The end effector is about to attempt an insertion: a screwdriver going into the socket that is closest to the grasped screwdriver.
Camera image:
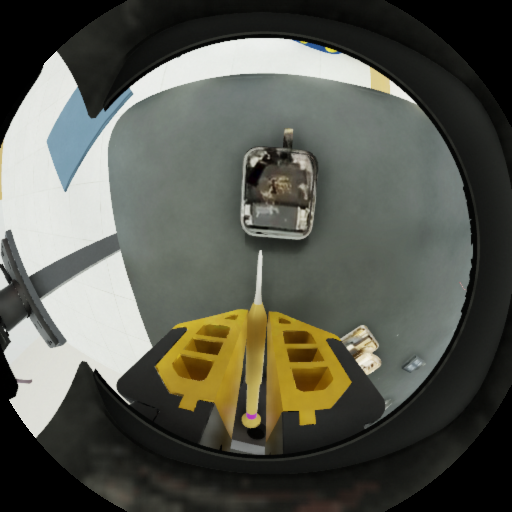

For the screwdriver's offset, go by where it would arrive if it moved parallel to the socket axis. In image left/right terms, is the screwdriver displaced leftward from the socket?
Yes
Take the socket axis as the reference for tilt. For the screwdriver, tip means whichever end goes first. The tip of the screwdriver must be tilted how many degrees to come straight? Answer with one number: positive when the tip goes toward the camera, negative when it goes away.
-9°
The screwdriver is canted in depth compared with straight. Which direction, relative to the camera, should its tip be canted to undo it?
Away from the camera
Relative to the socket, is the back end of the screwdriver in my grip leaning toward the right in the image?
No
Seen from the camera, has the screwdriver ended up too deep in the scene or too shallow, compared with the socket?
Too deep
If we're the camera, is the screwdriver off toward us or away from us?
away from us
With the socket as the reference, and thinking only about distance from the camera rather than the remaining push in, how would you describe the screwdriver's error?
Further from the camera than the target
